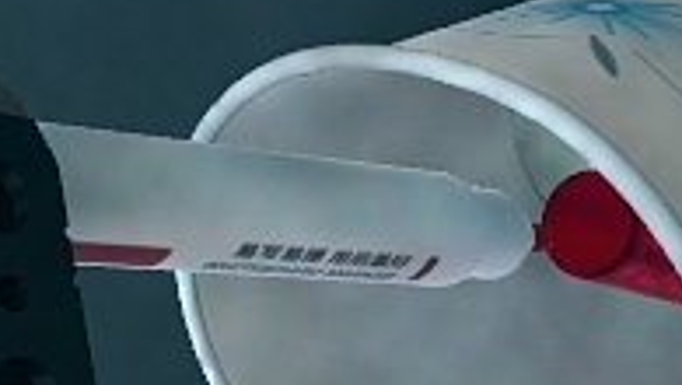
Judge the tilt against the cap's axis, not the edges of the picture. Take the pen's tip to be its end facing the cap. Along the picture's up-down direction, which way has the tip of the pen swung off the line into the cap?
Upward
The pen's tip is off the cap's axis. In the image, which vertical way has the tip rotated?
Up
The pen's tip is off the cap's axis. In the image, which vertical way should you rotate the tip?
Down
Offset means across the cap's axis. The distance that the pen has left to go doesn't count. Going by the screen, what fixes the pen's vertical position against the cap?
Bring it higher
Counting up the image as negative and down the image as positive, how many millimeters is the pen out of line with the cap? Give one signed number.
+3.6 mm
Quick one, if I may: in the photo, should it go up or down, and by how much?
Up, 3.6 mm
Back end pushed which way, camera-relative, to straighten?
Away from the camera.
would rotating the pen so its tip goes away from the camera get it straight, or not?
no
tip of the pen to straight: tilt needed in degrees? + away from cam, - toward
-12°
